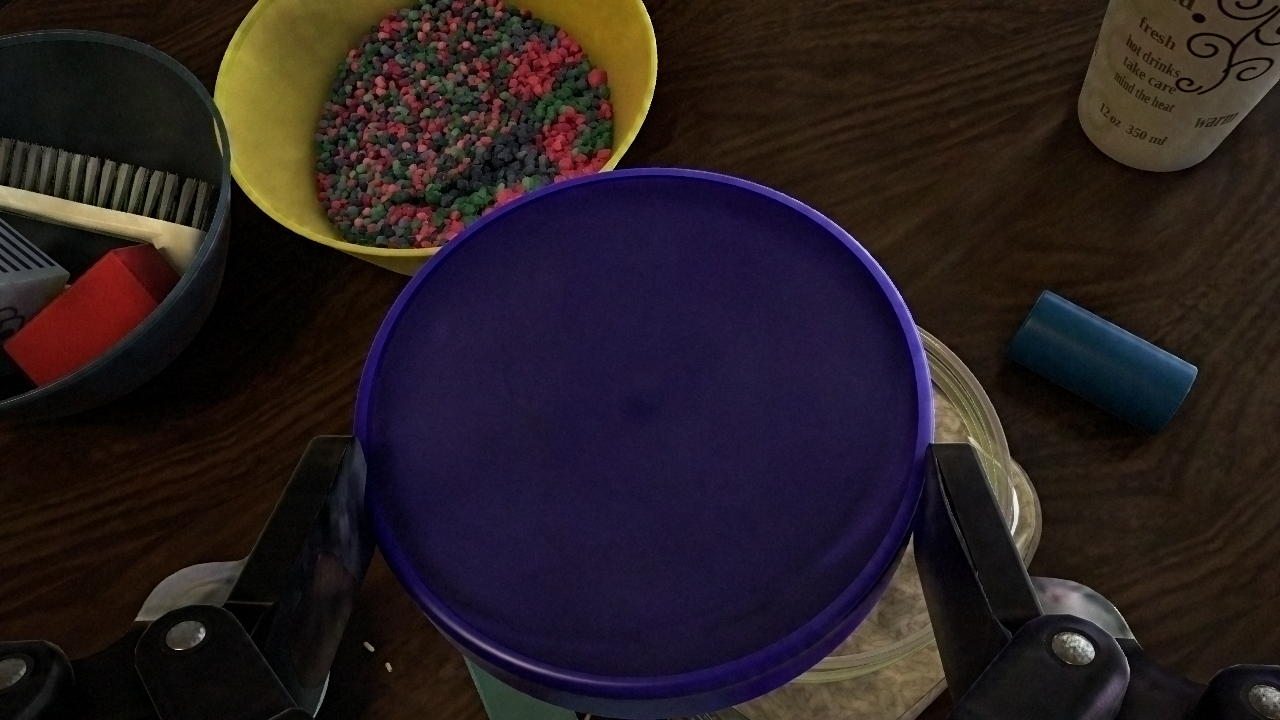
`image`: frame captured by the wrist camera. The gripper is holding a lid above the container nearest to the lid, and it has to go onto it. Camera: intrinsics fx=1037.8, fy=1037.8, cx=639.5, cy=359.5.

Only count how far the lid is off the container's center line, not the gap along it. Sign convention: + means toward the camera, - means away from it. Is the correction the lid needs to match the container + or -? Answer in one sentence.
The correction is -.
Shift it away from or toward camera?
Away
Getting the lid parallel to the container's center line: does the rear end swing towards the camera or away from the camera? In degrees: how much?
towards, 1 degree
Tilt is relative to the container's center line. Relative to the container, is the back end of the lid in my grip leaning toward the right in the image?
No
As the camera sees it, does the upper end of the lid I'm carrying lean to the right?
No
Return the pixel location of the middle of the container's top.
(813, 464)
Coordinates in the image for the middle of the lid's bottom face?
(647, 434)
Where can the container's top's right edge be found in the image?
(1019, 487)
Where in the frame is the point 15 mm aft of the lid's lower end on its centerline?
(641, 396)
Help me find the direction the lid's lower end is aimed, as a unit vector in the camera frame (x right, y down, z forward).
[0.07, 0.47, 0.88]
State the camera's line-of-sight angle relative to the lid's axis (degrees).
24 degrees
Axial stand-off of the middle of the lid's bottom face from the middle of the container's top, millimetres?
52.8 mm
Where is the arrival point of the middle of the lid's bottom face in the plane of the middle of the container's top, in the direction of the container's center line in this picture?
(658, 527)
